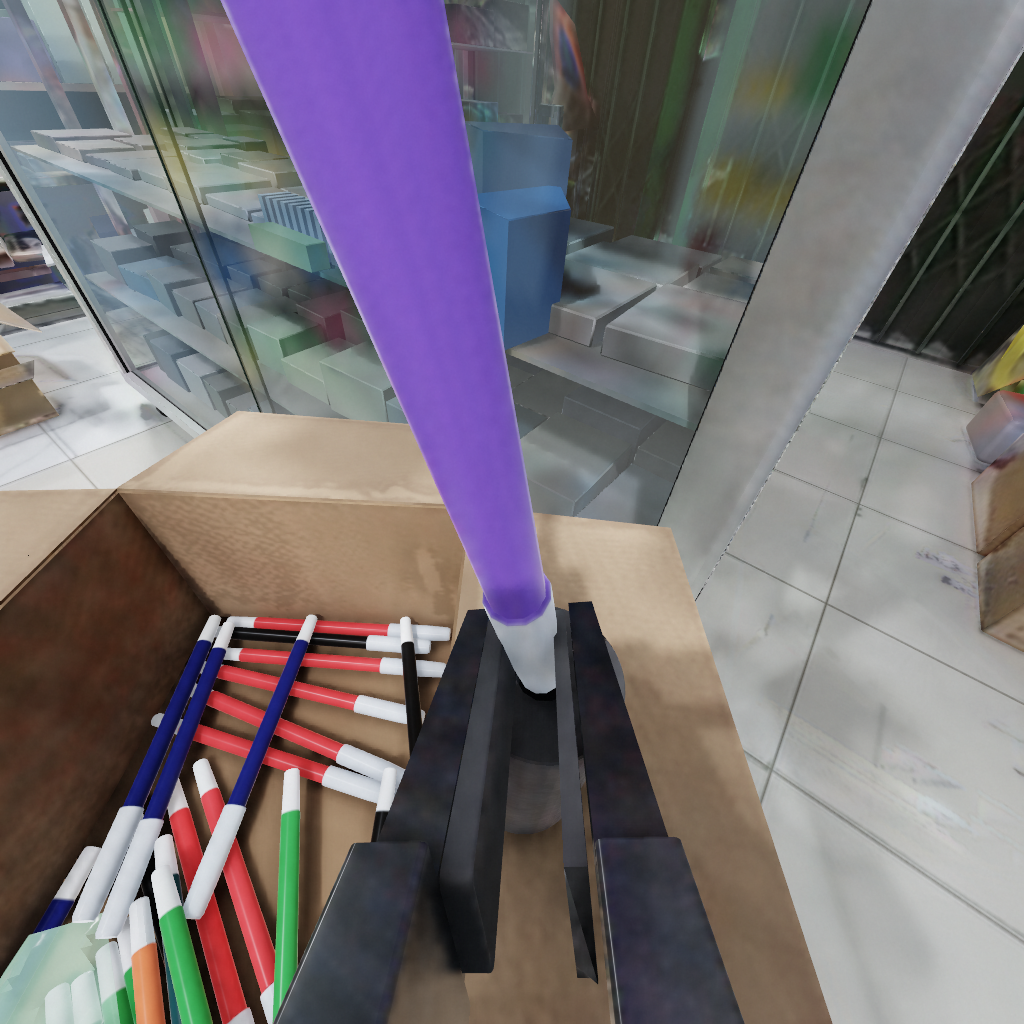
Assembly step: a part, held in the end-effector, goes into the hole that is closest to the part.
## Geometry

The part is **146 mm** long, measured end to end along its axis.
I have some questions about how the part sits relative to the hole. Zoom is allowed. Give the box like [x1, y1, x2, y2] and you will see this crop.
[460, 560, 640, 740]
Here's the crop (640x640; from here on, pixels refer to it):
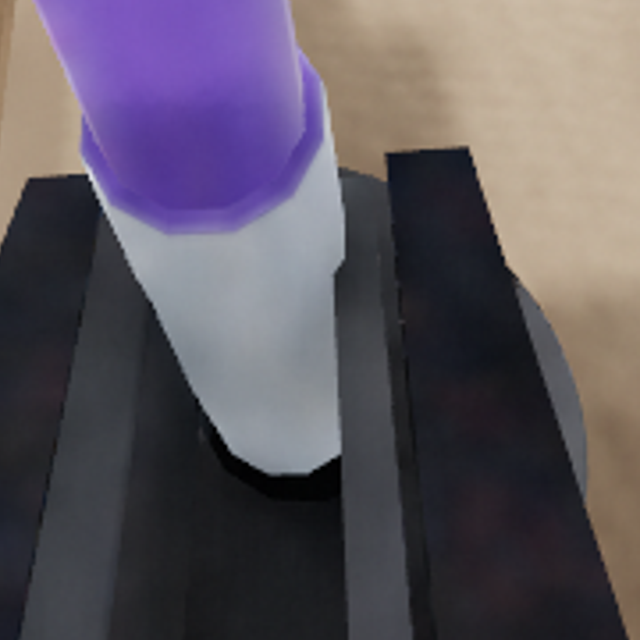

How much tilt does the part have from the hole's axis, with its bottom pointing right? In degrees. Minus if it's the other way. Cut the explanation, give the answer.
8

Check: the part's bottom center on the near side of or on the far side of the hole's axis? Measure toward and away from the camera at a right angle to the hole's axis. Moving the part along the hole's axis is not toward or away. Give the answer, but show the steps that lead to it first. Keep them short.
Bottom at (288, 404), hole at (295, 403)
Gap along the axis ≈ 1.1 mm
Pushed straight in, it lands at (286, 413)
Its miss has a component of 11.2 px to the near side
Scale that way ≈ 16.0 px/mm
Offset = 11.2 / 16.0 = 0.7 mm
Answer: near side

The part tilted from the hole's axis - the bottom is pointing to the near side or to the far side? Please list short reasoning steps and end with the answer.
Bottom at (288, 404)
30 mm back along its center line: (230, 212)
If it were straight, that would be at (354, 101)
The difference has a component of 124.6 px to the near side
At about 18.92 px/mm, that's 124.6 / 18.92 = 6.6 mm
Its rear end leans asin(6.6 / 30) = 13° that way, so its bottom points to the far side
Answer: far side

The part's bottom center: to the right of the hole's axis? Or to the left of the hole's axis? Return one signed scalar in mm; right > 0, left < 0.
-0.4

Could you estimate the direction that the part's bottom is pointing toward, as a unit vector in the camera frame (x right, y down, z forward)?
[0.14, 0.57, 0.81]

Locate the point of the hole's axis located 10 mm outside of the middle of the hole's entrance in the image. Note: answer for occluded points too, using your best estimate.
(314, 320)

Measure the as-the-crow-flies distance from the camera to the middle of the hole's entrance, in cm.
10.0 cm
